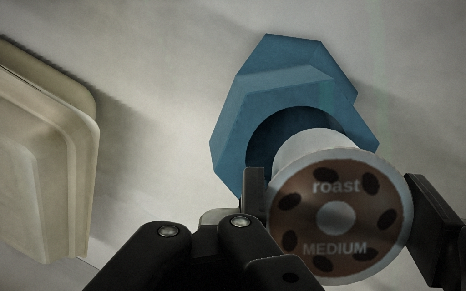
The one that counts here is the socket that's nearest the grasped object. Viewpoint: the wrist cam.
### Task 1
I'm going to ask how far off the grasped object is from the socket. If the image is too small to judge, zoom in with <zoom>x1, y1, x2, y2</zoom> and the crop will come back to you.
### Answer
<zoom>190, 20, 450, 280</zoom>
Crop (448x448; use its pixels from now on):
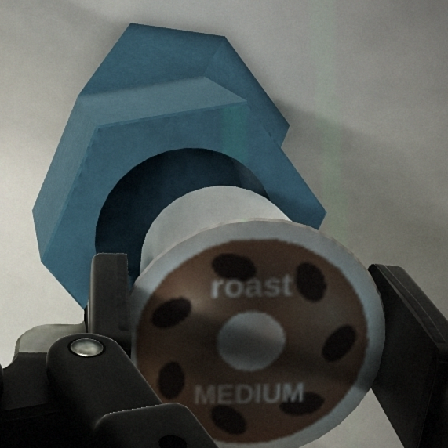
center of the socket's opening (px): (185, 237)
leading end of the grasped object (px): (217, 256)
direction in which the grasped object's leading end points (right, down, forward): [0.02, -0.34, 0.94]
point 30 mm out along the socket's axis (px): (219, 285)
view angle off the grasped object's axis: 24°
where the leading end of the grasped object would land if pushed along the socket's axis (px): (213, 251)

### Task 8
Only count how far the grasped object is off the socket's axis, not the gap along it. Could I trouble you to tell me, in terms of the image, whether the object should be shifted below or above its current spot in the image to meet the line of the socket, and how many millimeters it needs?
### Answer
Above, 3.8 mm

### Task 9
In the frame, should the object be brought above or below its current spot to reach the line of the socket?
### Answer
Above

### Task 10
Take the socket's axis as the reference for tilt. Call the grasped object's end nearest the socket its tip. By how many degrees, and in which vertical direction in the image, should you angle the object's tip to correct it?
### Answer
2° down

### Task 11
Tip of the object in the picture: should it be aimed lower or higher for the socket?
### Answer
lower
